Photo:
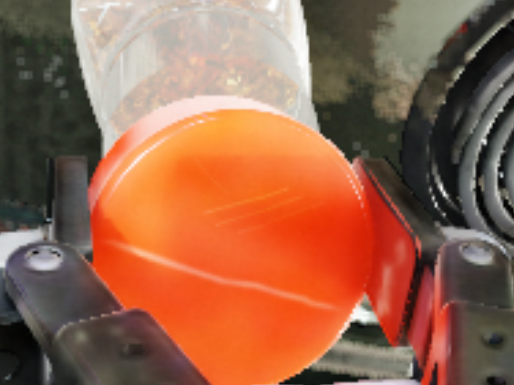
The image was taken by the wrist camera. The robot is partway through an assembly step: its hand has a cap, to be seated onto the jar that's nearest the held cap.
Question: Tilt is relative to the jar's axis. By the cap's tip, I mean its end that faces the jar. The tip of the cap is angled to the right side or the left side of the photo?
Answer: It is angled to the left side.
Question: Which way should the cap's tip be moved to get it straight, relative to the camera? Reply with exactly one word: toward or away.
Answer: toward
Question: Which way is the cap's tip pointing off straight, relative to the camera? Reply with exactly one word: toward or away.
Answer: away
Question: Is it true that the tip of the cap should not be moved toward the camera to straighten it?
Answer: No
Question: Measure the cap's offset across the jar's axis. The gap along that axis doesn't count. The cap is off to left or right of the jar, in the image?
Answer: Left
